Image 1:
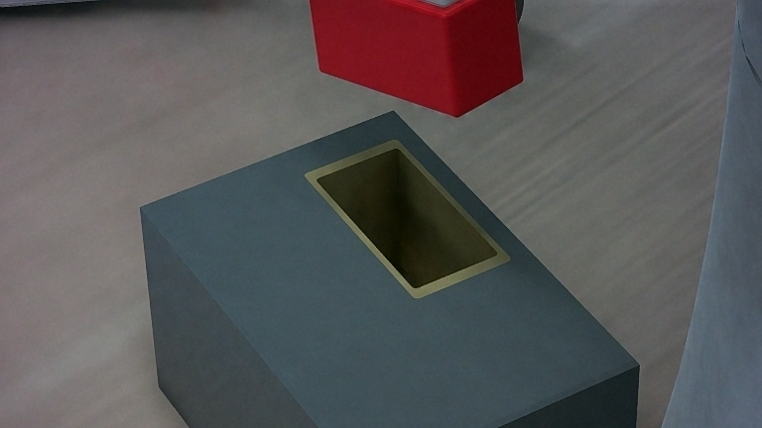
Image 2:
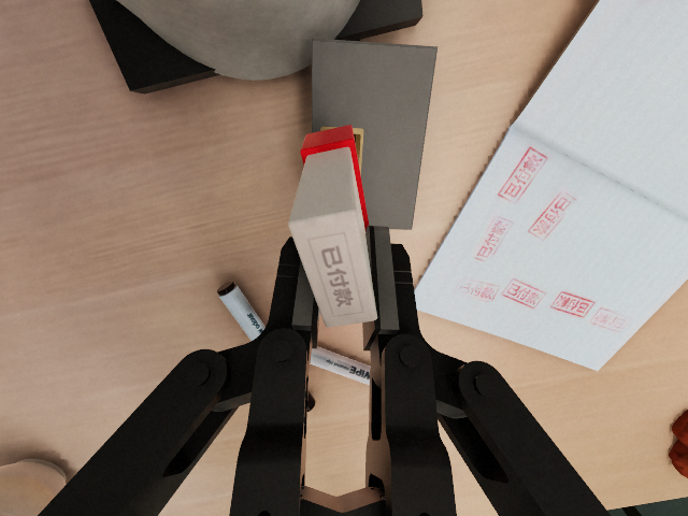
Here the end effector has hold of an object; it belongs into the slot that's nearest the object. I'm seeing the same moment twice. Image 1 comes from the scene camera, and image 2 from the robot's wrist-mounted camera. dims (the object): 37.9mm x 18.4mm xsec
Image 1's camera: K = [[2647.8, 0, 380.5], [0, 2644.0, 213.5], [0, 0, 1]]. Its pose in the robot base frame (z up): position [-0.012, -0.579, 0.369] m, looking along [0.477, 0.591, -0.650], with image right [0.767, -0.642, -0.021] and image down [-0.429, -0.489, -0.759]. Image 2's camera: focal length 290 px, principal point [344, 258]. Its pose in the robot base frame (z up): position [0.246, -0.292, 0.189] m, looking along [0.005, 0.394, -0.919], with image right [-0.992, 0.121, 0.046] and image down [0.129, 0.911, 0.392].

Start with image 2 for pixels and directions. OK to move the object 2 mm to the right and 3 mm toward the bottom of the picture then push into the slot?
No. Tilt the object's rear end 14° toward the top of the picture, pivoting on its leading end. Turn it 14° clockwise, as seen from its rear end. Then make that move, and slide it straight in.
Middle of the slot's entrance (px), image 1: [405, 216]
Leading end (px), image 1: [420, 77]
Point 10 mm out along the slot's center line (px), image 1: [404, 177]
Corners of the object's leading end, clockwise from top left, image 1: [317, 73], [385, 38], [526, 82], [457, 120]
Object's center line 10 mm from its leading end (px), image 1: [414, 29]
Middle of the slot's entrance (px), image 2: [340, 172]
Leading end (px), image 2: [338, 176]
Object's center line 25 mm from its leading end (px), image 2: [338, 202]
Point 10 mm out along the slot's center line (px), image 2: [341, 174]
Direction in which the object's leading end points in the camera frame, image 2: [-0.01, -0.60, 0.80]
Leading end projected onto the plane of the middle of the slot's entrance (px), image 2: [336, 167]
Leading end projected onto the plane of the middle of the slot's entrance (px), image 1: [422, 219]

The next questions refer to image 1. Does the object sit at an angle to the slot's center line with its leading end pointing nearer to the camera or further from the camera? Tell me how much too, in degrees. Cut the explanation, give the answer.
13° nearer

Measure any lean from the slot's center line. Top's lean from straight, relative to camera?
13° away from the camera.
